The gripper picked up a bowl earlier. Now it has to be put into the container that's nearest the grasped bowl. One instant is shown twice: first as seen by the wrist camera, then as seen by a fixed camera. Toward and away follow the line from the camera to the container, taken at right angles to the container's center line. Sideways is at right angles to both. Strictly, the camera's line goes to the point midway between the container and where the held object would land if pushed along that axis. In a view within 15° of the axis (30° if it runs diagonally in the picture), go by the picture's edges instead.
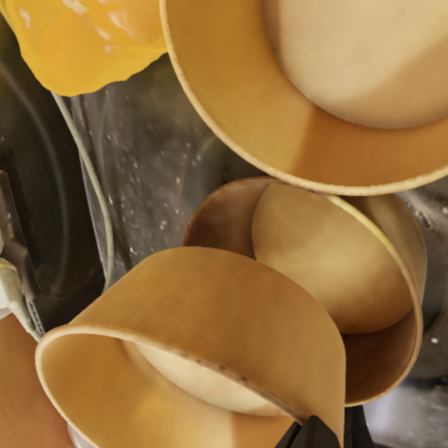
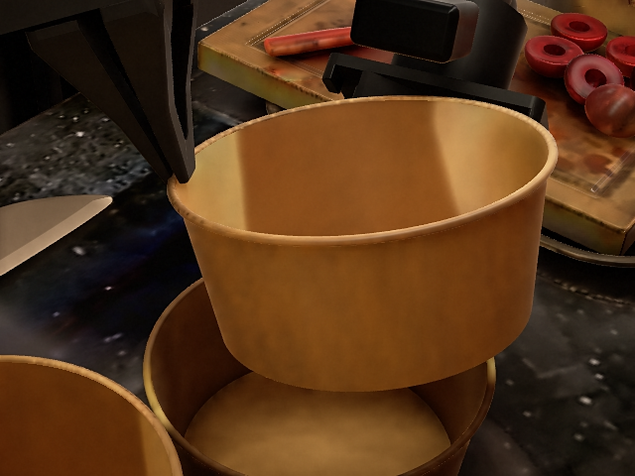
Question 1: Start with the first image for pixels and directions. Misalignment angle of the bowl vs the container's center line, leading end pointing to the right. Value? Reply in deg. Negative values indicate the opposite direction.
-15
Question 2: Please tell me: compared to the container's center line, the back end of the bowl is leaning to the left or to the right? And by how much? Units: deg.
15° right
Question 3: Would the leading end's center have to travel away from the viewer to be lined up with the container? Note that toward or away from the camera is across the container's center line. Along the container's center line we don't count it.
no
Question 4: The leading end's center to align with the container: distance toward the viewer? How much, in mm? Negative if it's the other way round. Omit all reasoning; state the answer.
19
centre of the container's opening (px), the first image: (286, 309)
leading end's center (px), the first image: (227, 344)
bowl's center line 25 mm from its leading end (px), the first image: (209, 381)
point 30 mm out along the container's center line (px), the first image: (255, 343)
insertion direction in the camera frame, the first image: [0.49, -0.38, 0.78]
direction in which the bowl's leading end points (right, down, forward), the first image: [0.26, -0.51, 0.82]
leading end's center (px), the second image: (375, 308)
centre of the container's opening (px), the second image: (319, 355)
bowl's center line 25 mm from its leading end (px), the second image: (369, 250)
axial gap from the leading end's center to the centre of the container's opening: 28 mm
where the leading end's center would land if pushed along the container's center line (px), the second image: (371, 362)
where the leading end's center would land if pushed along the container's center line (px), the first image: (256, 313)
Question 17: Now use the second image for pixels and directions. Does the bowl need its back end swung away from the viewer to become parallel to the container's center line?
no
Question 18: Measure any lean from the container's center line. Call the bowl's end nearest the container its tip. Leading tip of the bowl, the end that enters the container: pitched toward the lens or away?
Toward the lens
